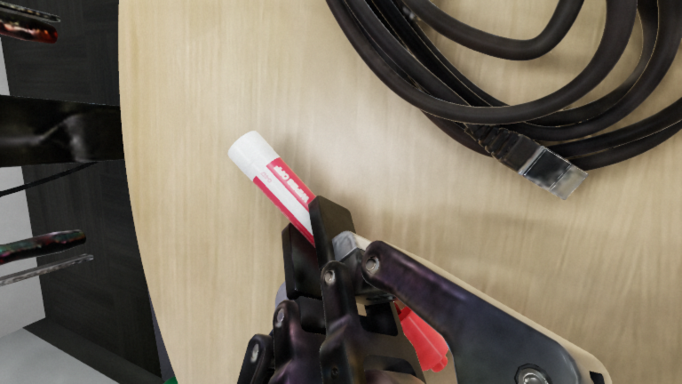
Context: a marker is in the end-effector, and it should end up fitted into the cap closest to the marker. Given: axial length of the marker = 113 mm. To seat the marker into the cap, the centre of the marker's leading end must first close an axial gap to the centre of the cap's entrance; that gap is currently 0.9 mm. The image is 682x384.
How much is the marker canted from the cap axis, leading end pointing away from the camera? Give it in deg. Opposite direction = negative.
9
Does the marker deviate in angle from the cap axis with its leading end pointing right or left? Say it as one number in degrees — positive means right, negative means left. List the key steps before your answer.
Leading end at (399, 313)
50 mm back along its center line: (329, 238)
If it were straight, that would be at (334, 233)
The difference has a component of 6.4 px left
At about 2.01 px/mm, that's 6.4 / 2.01 = 3.2 mm
Its back end leans asin(3.2 / 50) = 4° that way, so its leading end points right
=> 4
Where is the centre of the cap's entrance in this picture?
(401, 315)
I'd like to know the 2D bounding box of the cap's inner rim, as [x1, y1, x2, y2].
[390, 305, 412, 326]
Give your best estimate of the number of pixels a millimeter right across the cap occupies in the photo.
2.1
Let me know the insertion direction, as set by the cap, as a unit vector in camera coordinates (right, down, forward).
[0.64, 0.76, -0.15]
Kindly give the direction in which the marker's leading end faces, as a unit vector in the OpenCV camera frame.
[0.68, 0.73, 0.02]
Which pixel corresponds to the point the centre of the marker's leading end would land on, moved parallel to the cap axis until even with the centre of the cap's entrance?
(400, 314)
